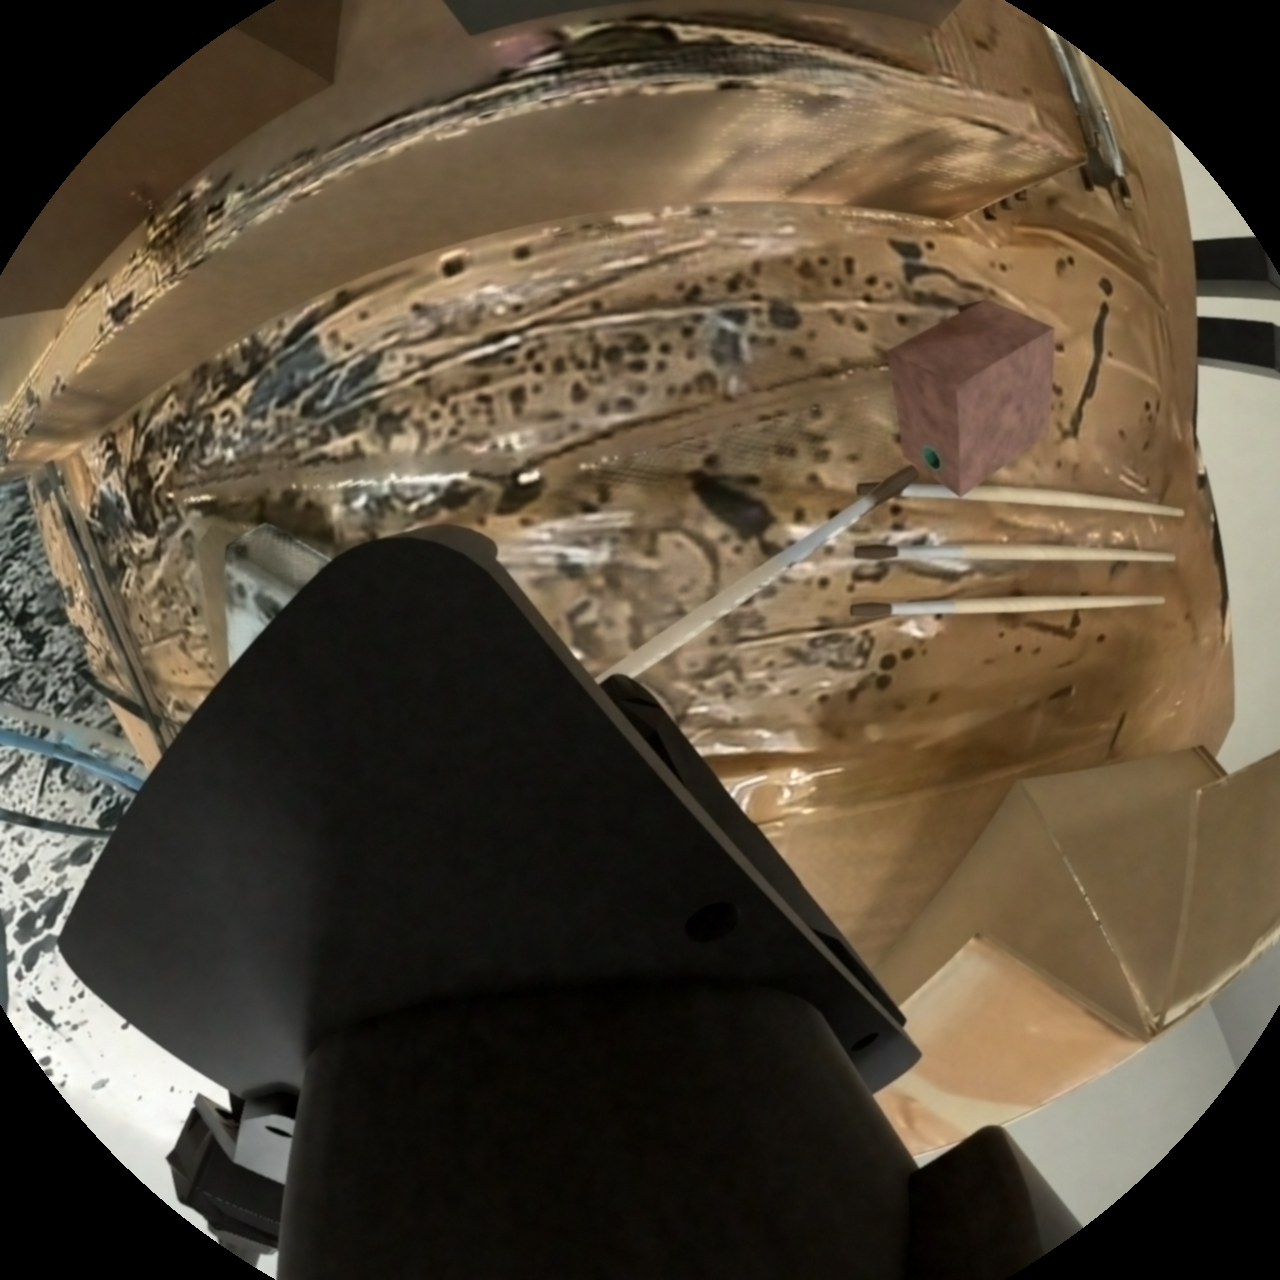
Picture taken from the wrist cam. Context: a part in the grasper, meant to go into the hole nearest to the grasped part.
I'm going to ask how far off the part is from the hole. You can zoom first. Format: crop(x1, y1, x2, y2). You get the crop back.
crop(840, 360, 1020, 540)
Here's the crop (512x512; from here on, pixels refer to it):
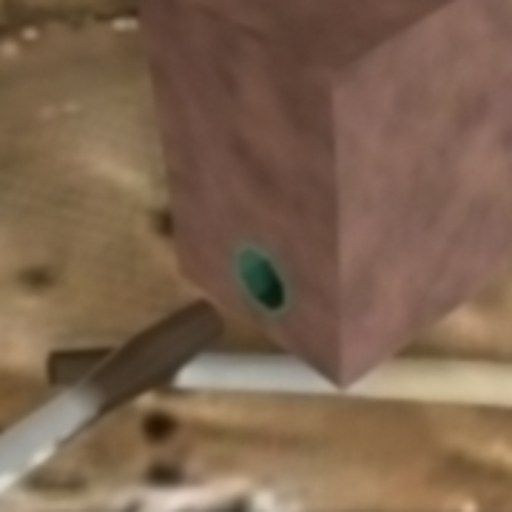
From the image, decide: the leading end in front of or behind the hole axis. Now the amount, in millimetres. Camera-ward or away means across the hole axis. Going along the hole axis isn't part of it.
9 mm in front
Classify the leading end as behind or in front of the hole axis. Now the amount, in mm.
9 mm in front
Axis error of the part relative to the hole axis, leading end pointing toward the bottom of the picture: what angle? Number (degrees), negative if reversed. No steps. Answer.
-1
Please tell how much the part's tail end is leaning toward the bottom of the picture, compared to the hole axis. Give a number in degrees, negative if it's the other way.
1
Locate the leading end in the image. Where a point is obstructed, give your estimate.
[209, 316]
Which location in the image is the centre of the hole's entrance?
[261, 279]
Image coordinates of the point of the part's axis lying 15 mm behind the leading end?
[95, 396]
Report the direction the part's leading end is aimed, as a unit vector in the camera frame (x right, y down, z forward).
[0.82, -0.56, -0.12]
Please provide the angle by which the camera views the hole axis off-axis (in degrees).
59
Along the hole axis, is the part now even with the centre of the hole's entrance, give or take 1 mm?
no
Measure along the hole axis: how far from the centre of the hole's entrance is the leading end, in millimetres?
13 mm
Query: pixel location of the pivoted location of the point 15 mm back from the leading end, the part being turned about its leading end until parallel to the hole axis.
[93, 394]
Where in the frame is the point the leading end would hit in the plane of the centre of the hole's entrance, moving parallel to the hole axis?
[299, 256]
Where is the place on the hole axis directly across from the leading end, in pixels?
[174, 338]
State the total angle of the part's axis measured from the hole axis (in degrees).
1
